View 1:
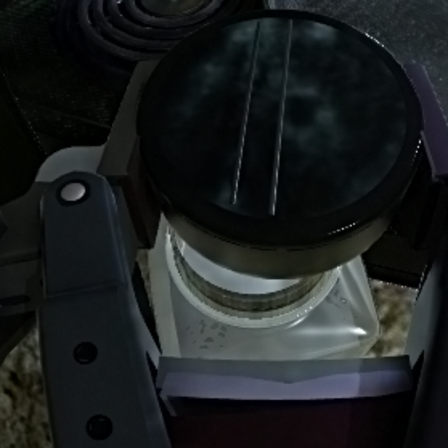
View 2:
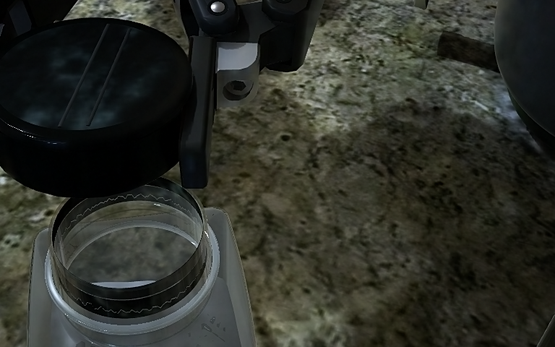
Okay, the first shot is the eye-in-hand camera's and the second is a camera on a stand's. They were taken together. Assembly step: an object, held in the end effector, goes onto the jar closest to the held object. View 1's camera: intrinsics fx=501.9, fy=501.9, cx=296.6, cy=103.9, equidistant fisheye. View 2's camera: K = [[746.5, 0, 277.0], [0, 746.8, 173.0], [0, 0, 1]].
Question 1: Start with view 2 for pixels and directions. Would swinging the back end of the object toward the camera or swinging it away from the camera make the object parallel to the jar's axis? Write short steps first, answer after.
If it were straight, the object would be seen about 48° from end-on
It's seen about 50° from end-on
Its back end leans 50 - 48 = 2° away from the camera, so its bottom points toward the camera
Answer: Toward
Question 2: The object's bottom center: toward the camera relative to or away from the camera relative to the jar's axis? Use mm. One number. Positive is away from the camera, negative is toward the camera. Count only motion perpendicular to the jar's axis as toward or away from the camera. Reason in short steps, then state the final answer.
View 2: bottom at (95, 129), jar at (128, 226)
View 1: bottom at (279, 159), jar at (253, 217)
Let g be the gap along the axis, d the offset away from view 2's camera, and s the offset to the right in view 2
s ≈ -4.7 mm
In view 2 it looks 28.2 mm out along the axis: 0.65 g + 0.76 d + 0.01 s = 28.2
In view 1 it looks 12.3 mm out along the axis: 0.45 g - 0.87 d - 0.2 s = 12.3
Solving: g = 36.6 mm, d = 5.9 mm
Answer: 5.9
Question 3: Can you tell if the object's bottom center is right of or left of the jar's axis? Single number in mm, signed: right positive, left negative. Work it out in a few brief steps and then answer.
Bottom at (95, 129), jar at (128, 226)
Gap along the axis ≈ 36.4 mm
Pushed straight on, it lands at (110, 215)
Its miss has a component of 15.6 px left
Scale that way ≈ 3.3 px/mm
Offset = 15.6 / 3.3 = 4.7 mm
Answer: -4.7
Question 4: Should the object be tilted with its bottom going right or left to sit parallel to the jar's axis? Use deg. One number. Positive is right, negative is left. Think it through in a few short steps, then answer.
Bottom at (95, 129)
10 mm back along its center line: (91, 100)
If it were straight, that would be at (90, 101)
The difference has a component of 0.6 px right
At about 3.83 px/mm, that's 0.6 / 3.83 = 0.2 mm
Its back end leans asin(0.2 / 10) = 1° that way, so its bottom points left
Answer: 1
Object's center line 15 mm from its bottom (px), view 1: (280, 117)
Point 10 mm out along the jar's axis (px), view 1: (253, 199)
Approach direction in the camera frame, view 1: [-0.05, 0.64, 0.77]
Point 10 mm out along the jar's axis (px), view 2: (125, 205)
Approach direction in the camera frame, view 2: [-0.04, 0.70, 0.72]
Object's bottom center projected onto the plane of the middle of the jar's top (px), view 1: (275, 231)
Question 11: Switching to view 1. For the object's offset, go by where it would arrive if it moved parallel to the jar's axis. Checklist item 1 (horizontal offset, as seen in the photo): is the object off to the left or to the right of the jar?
Right
